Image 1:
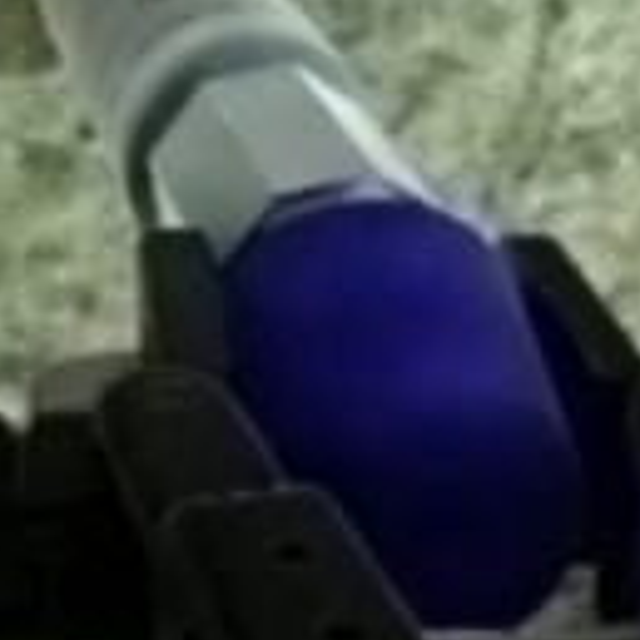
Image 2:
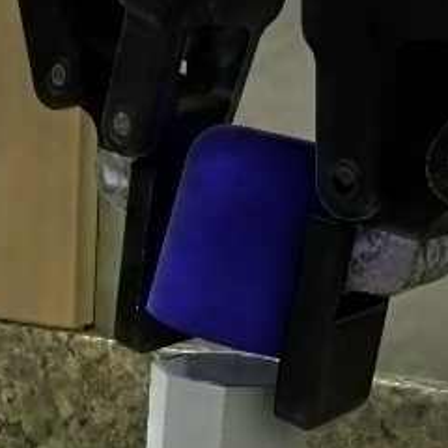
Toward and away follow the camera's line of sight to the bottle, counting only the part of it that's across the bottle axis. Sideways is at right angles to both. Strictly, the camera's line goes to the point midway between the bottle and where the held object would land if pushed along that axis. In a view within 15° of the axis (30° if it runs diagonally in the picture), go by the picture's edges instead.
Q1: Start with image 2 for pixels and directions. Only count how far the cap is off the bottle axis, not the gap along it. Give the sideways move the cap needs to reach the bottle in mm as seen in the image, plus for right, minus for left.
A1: -1 mm
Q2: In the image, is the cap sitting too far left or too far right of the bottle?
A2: Right
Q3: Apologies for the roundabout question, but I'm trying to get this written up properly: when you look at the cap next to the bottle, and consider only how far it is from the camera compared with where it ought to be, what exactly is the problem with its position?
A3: It's too far from the camera
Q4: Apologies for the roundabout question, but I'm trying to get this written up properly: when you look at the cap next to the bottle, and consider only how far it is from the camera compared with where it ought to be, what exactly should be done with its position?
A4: Move it closer to the camera
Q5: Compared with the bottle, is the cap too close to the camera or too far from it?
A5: Too far
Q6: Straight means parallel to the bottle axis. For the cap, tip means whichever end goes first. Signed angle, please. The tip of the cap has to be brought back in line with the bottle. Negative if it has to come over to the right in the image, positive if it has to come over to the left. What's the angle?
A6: -11°
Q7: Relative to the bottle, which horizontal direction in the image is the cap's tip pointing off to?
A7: Left
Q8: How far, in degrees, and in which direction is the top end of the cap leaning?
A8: 11° to the right
